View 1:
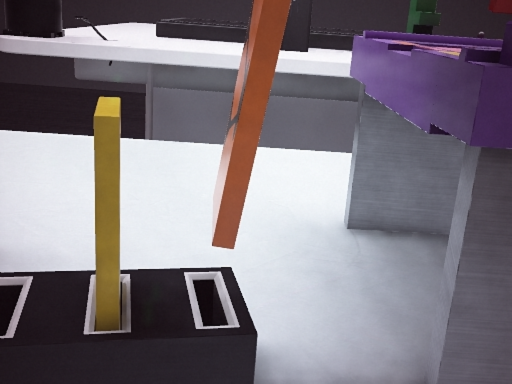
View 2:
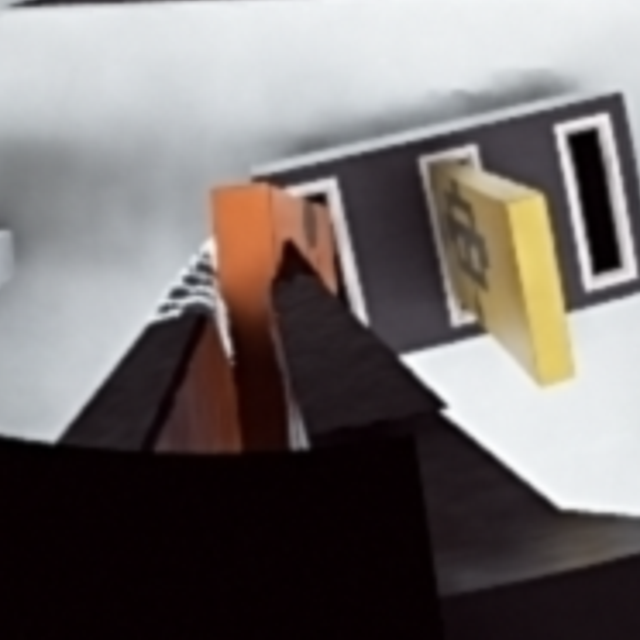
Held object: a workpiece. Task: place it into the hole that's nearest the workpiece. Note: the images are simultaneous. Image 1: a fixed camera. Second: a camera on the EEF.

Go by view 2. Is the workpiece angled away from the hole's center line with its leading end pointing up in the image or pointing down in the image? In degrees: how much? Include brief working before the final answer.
Leading end at (319, 290)
50 mm back along its center line: (292, 308)
If it were straight, that would be at (339, 355)
The difference has a component of 46.3 px up in the image
At about 6.21 px/mm, that's 46.3 / 6.21 = 7.5 mm
Its back end leans asin(7.5 / 50) = 9° that way, so its leading end points down in the image
=> Down, 9 degrees
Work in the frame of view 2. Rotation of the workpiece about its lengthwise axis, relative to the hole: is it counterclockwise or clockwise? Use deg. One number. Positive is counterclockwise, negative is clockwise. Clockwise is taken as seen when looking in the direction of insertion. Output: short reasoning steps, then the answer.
Across its leading end, its midline runs from (312, 208) to (326, 372)
Matched to the hole, that would run from (302, 210) to (336, 371)
So it's rolled about 7° clockwise
=> -7
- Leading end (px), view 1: (222, 221)
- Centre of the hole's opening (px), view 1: (209, 297)
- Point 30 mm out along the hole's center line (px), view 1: (213, 216)
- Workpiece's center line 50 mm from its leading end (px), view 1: (253, 76)
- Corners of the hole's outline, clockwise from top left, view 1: (189, 274), (216, 273), (233, 324), (200, 325)
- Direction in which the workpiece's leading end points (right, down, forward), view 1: [-0.21, 0.88, 0.43]
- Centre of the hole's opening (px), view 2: (325, 269)
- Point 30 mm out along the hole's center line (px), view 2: (334, 296)
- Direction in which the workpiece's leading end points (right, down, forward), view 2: [0.14, 0.09, 0.99]
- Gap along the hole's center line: 28.9 mm
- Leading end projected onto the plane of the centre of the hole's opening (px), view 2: (311, 265)
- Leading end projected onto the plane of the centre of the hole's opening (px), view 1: (218, 299)
